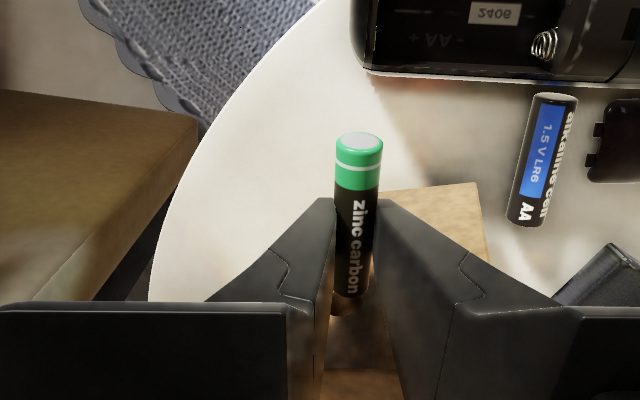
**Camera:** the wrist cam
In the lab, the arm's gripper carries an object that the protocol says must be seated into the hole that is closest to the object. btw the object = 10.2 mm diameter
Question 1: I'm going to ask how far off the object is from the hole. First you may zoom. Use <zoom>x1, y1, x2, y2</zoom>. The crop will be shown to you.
<zoom>210, 180, 400, 370</zoom>
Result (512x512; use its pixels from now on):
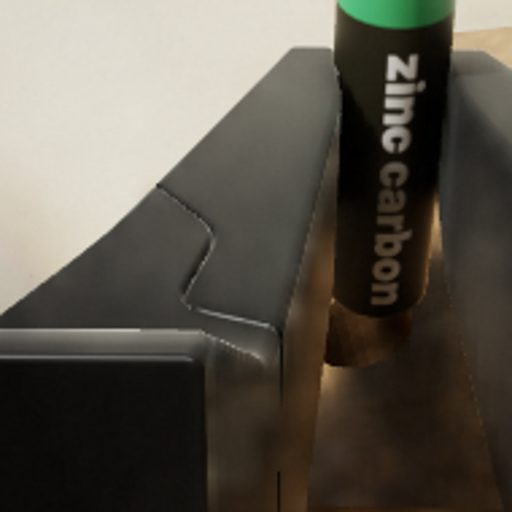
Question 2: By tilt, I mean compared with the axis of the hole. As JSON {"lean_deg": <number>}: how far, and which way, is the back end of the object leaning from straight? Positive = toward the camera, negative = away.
{"lean_deg": 9}
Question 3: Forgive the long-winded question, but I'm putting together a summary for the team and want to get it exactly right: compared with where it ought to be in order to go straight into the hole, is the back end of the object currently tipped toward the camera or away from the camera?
Toward
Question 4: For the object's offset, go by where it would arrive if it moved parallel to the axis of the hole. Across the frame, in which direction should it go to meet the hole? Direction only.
left
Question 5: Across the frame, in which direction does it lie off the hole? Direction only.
right
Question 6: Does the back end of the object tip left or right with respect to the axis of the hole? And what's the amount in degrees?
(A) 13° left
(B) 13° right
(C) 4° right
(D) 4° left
B
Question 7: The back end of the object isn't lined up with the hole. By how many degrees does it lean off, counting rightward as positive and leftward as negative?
+13°
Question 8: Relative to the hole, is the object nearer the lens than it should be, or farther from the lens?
Farther
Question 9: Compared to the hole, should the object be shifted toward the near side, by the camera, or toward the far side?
Toward the near side, 1 mm.
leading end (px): (374, 291)
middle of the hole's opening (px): (359, 328)
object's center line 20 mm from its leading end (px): (386, 133)
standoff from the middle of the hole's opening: 3 mm
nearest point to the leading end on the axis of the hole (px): (352, 305)
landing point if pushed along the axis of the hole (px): (380, 314)
